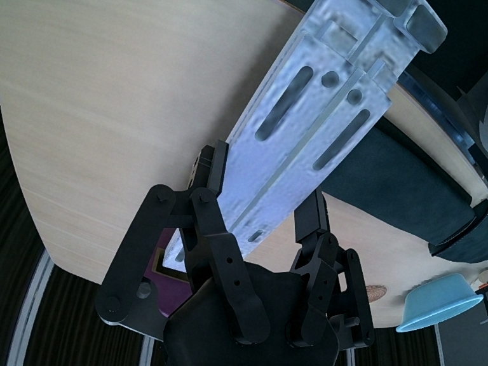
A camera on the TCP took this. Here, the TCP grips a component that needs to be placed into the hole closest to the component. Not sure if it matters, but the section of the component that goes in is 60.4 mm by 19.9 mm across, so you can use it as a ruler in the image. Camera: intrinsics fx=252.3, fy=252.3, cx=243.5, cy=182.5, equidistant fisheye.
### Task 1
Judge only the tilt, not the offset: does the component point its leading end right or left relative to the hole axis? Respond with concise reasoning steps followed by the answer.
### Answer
Leading end at (192, 265)
50 mm back along its center line: (210, 242)
If it were straight, that would be at (214, 247)
The difference has a component of 3.9 px left
At about 1.09 px/mm, that's 3.9 / 1.09 = 3.6 mm
Its rear end leans asin(3.6 / 50) = 4° that way, so its leading end points right
Answer: Right
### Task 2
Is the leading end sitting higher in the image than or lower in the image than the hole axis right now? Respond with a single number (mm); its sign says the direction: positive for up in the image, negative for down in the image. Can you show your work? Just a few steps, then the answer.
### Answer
Leading end at (192, 265), hole at (187, 270)
Gap along the axis ≈ 9.9 mm
Pushed straight in, it lands at (188, 268)
Its miss has a component of 1.6 px up in the image
Scale that way ≈ 0.88 px/mm
Offset = 1.6 / 0.88 = 1.8 mm
Answer: 1.8
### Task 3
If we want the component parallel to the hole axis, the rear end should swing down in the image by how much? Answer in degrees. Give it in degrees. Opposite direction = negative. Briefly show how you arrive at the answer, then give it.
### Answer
Leading end at (192, 265)
50 mm back along its center line: (210, 242)
If it were straight, that would be at (214, 247)
The difference has a component of 3.9 px up in the image
At about 1.03 px/mm, that's 3.9 / 1.03 = 3.8 mm
Its rear end leans asin(3.8 / 50) = 4° that way, so its leading end points down in the image
Answer: 4
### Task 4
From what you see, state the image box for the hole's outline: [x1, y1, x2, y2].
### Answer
[155, 249, 216, 289]
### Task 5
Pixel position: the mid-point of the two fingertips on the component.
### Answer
(265, 173)
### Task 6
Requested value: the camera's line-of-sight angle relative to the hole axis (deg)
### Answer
28
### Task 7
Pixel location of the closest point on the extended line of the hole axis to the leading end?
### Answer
(191, 267)
